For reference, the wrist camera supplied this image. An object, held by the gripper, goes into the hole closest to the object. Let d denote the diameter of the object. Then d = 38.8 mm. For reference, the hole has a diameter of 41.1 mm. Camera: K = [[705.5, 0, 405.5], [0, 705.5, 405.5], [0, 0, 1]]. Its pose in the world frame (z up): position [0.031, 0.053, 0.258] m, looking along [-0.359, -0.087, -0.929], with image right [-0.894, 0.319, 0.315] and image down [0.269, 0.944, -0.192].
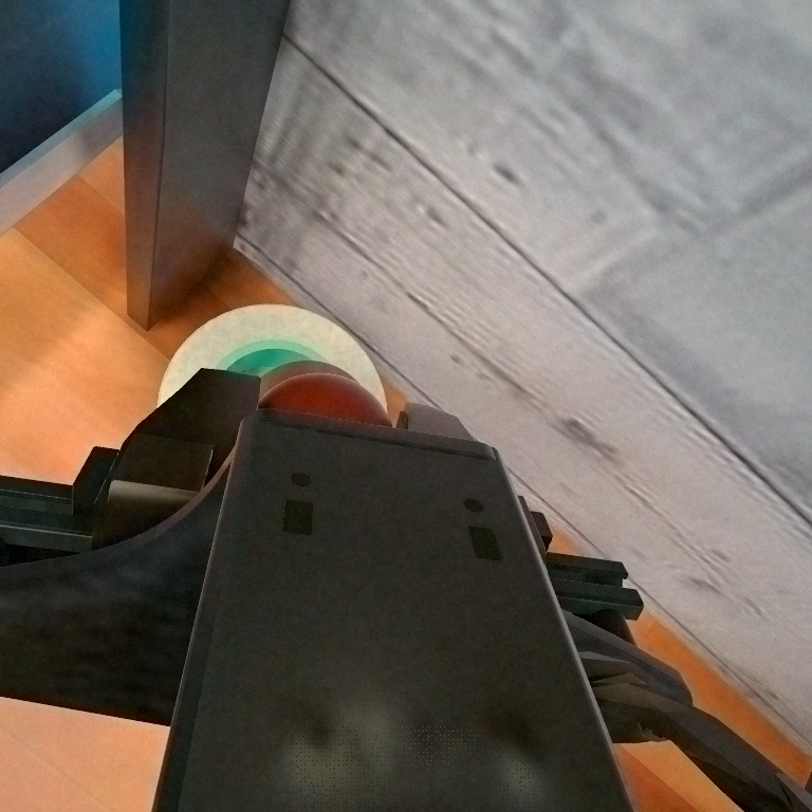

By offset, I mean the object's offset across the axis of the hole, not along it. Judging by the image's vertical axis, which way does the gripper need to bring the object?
Up
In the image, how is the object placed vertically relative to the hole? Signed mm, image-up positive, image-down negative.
-9 mm
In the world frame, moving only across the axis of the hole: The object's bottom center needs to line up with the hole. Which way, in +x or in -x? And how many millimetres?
2 mm +x
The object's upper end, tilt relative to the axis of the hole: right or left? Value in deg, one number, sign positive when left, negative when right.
8
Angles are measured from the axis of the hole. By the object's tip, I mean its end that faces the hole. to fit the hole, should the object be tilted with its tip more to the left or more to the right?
left
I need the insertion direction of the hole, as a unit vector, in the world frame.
[0.00, 0.00, -1.00]
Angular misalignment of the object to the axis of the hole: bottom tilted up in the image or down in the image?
Up
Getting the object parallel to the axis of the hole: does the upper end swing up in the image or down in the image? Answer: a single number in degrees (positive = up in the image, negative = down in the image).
14
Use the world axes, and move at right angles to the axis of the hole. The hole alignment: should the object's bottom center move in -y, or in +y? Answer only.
-y
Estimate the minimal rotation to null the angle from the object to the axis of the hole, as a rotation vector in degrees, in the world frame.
[10, -12, 0]
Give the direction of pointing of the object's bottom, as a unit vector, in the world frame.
[-0.20, -0.18, -0.96]
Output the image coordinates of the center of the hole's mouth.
(278, 412)
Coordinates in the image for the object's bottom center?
(307, 430)
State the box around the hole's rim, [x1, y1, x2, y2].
[209, 348, 343, 479]
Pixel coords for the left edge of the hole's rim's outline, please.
(209, 408)
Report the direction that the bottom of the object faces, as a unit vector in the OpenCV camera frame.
[-0.18, -0.04, 0.98]
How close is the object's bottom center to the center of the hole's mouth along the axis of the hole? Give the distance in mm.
Unclear from nearly end-on: probably 12 to 35 mm. A look from the side would settle it.
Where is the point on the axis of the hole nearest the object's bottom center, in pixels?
(290, 397)
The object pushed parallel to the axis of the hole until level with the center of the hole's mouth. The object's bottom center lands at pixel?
(293, 442)
